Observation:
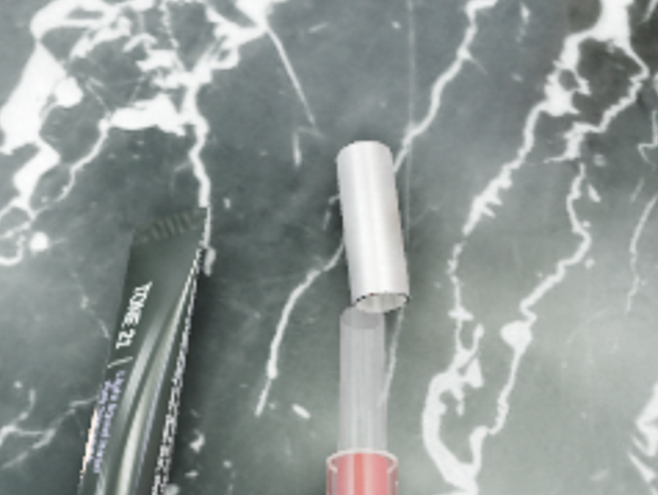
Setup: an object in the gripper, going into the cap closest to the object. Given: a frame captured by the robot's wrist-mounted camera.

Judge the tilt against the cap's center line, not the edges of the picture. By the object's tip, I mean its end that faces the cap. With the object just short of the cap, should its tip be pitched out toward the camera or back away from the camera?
Out toward the camera
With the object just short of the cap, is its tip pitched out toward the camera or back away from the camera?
Back away from the camera
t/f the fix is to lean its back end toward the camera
false
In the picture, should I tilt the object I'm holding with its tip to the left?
Yes
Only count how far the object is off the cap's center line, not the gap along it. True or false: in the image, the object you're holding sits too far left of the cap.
True
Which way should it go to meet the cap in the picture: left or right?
Right
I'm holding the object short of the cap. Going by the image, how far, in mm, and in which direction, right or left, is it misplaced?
4.8 mm, left
